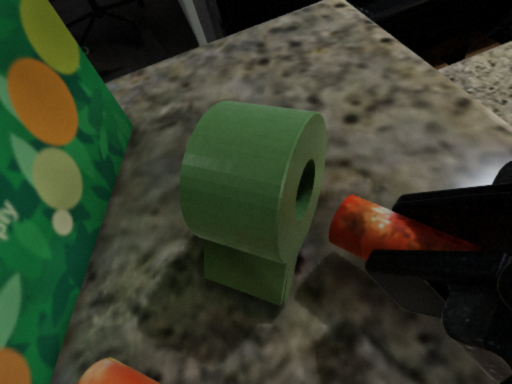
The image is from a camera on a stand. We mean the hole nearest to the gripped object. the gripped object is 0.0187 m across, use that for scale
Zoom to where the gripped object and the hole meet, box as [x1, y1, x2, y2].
[260, 120, 430, 290]
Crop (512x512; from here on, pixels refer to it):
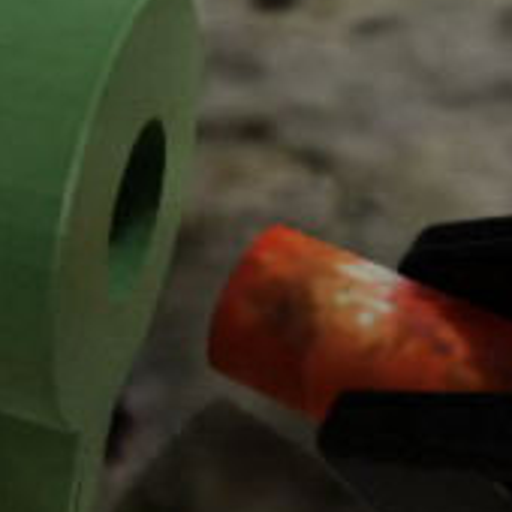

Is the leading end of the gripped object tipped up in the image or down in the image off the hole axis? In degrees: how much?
10° up

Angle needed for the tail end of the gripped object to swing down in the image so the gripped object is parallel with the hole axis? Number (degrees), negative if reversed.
-10

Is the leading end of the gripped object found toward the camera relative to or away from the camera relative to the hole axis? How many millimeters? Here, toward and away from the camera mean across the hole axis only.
11.0 mm away

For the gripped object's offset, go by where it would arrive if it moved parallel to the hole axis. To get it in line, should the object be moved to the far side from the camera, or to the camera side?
To the camera side, 11.0 mm.

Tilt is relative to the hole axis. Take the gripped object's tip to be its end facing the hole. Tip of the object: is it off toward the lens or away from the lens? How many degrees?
Away from the lens, 13°

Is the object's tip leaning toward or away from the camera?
It's leaning away from the camera.
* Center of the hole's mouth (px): (137, 210)
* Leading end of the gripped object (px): (249, 299)
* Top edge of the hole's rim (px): (159, 118)
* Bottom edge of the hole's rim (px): (116, 301)
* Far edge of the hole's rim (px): (156, 217)
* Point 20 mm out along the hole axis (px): (323, 250)
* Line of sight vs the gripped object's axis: 71°
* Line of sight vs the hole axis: 77°

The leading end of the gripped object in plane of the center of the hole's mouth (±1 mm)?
No
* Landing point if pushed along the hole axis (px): (144, 273)
